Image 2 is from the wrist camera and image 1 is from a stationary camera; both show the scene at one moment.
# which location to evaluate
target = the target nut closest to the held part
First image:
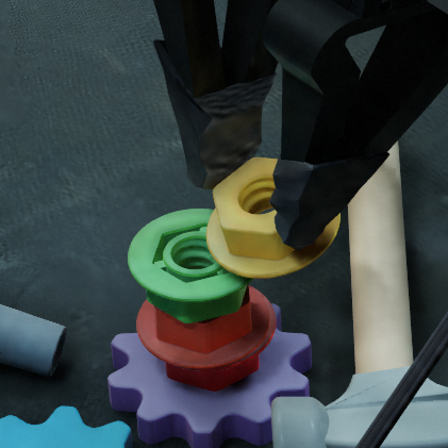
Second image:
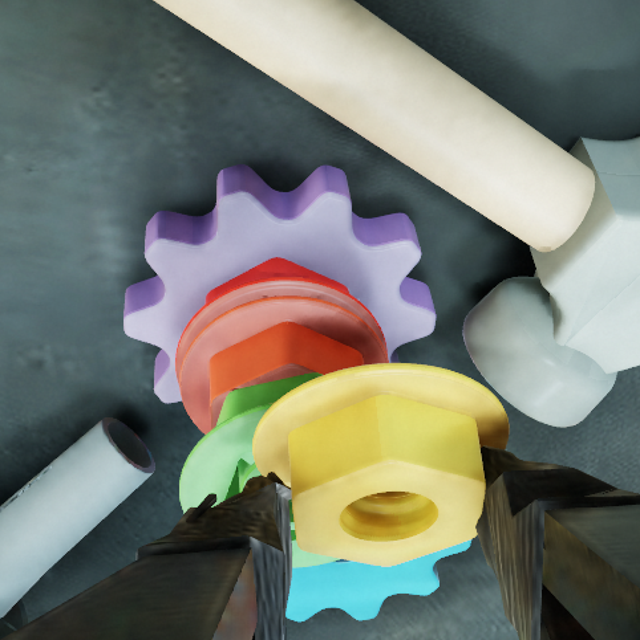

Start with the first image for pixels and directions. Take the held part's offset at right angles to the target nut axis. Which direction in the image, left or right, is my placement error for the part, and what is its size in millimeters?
Right, 19.9 mm
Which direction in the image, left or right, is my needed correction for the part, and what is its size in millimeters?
Left, 19.9 mm
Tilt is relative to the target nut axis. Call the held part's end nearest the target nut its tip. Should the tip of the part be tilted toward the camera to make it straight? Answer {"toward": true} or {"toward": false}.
{"toward": true}
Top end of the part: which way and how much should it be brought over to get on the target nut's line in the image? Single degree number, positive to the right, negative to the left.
11°
